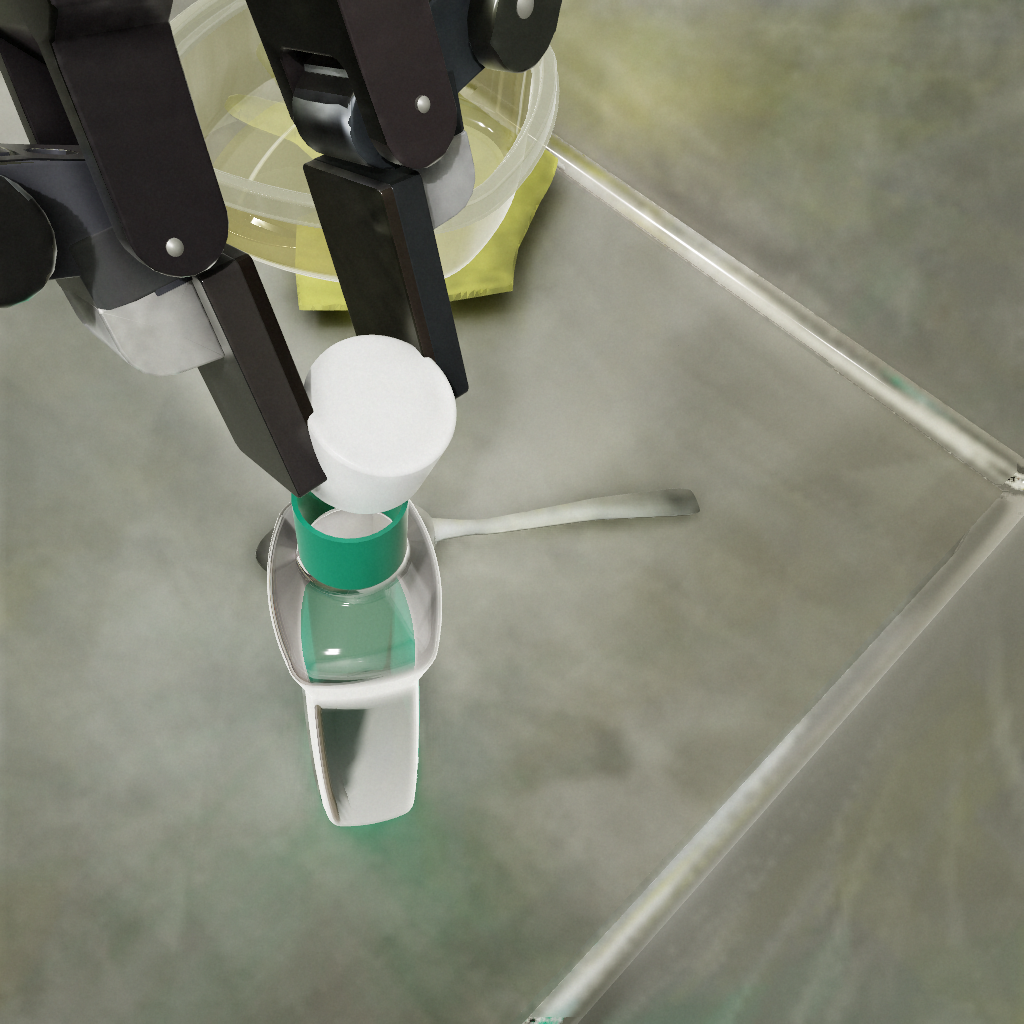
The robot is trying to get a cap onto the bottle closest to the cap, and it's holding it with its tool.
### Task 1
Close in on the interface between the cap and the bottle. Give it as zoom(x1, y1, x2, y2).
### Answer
zoom(240, 280, 540, 580)
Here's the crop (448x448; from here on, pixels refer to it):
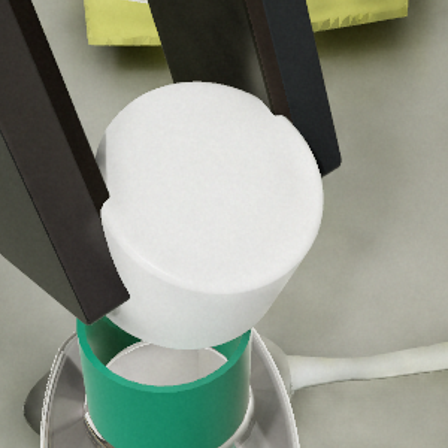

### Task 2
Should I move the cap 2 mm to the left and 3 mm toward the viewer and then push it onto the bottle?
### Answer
Not yet. Swing the cap's back end 10° to the left and 18° away from the viewer, pivoting on its bottom. Then make that move, and guide it straight on.
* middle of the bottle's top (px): (165, 320)
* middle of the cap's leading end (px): (181, 250)
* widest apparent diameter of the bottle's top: 176 px
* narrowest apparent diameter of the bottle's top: 137 px
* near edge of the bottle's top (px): (167, 393)
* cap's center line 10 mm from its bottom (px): (198, 215)
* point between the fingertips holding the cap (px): (174, 213)
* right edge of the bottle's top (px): (252, 317)
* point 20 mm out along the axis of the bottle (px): (159, 204)
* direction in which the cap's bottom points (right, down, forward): [-0.34, 0.31, 0.89]
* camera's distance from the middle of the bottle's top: 14.6 cm
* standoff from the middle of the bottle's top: 9 mm
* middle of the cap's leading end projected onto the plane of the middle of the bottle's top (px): (183, 302)
